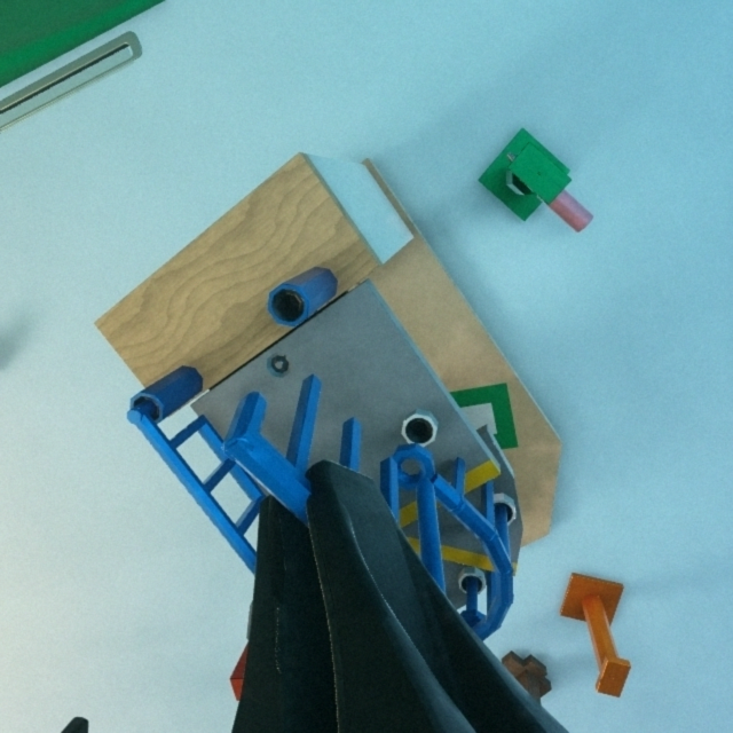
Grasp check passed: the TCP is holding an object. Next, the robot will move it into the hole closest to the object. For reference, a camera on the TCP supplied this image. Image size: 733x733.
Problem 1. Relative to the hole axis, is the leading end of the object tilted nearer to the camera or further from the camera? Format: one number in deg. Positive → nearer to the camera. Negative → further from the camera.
+12
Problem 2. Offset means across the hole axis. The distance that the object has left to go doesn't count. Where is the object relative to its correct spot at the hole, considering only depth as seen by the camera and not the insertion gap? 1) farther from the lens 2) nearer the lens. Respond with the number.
2
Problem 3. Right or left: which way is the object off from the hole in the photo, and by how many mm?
Right, 5 mm
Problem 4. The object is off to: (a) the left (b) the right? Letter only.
b
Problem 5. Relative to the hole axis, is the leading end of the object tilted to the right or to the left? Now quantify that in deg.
Left, 10 deg
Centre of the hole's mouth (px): (410, 469)
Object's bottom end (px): (424, 479)
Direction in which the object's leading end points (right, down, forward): [0.02, -0.50, 0.87]
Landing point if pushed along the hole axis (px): (426, 462)
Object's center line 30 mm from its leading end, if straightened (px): (415, 529)
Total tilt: 15 deg
